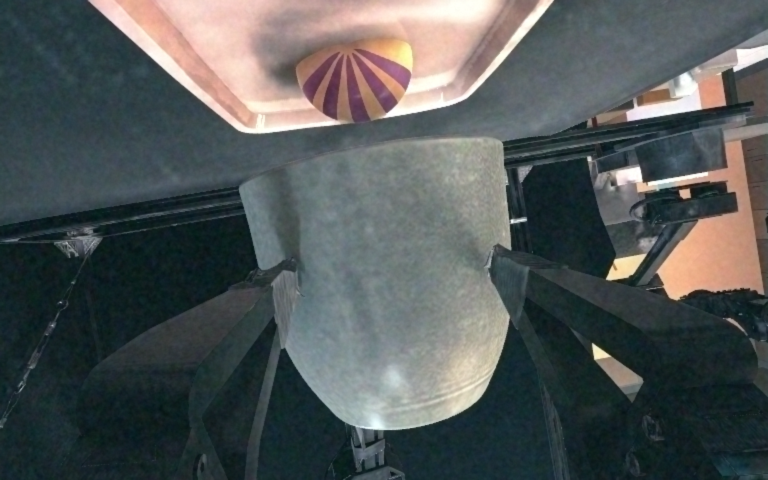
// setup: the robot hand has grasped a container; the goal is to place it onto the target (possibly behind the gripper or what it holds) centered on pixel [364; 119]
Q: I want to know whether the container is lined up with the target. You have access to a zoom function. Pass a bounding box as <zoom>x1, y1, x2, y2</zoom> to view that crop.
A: <zoom>90, 0, 530, 440</zoom>
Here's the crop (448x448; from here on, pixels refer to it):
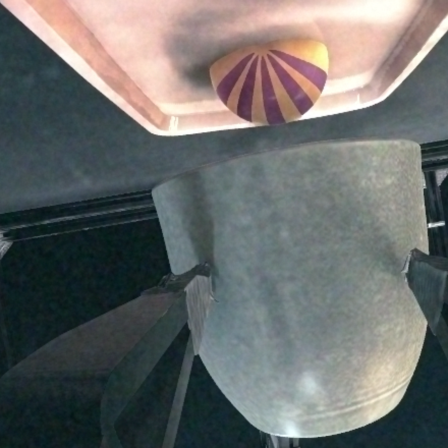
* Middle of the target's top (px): (279, 121)
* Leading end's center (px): (287, 171)
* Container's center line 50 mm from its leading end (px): (304, 274)
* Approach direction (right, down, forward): [-0.17, -0.99, -0.02]
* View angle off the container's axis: 81°
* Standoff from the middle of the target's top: 24.5 mm
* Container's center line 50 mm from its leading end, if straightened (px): (305, 274)
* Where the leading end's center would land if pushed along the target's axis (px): (279, 120)

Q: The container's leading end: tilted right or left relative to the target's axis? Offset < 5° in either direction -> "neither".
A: neither

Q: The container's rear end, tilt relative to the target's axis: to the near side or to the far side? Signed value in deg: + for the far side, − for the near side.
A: 0
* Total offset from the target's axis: 1.6 mm
